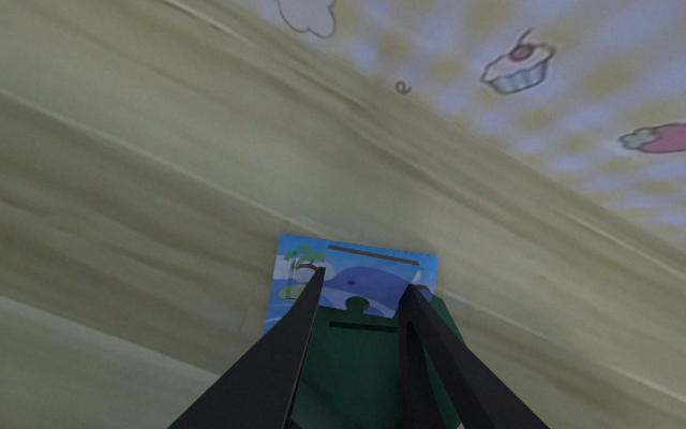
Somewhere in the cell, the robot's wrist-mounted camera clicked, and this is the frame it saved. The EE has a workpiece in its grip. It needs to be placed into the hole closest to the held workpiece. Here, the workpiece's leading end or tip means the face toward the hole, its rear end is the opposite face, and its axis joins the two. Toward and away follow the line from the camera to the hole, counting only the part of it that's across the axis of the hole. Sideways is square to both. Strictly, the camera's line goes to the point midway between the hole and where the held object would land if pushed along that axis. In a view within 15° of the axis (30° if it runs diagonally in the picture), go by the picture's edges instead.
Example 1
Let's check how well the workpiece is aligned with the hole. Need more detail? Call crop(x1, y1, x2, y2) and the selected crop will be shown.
crop(120, 79, 470, 429)
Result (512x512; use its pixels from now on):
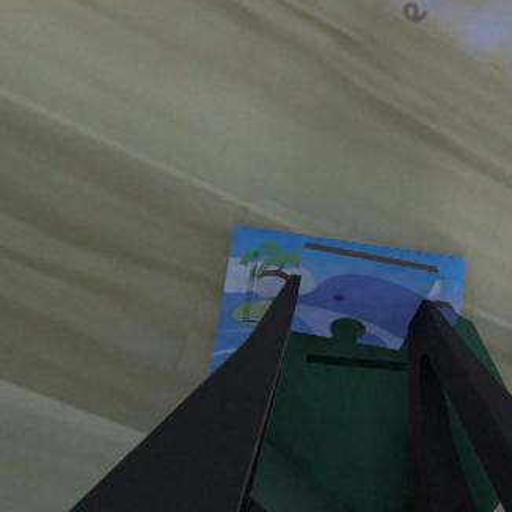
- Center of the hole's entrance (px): (393, 366)
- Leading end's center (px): (343, 336)
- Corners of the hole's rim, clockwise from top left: (306, 353), (471, 369), (475, 377), (306, 362)
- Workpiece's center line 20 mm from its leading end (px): (356, 300)
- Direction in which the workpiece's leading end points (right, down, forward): [-0.18, 0.81, 0.55]

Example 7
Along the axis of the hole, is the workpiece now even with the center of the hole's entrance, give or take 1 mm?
No
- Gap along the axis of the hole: 11.0 mm
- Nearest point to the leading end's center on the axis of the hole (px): (402, 347)
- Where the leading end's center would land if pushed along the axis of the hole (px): (336, 355)
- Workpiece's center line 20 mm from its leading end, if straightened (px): (358, 297)

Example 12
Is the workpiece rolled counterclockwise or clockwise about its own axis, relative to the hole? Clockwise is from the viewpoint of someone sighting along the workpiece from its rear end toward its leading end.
Clockwise

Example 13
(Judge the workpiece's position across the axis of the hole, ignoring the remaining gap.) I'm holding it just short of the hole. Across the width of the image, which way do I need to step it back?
To the right.

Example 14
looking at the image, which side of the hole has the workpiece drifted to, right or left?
left

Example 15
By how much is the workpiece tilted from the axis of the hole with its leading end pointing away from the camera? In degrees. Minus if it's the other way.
+4
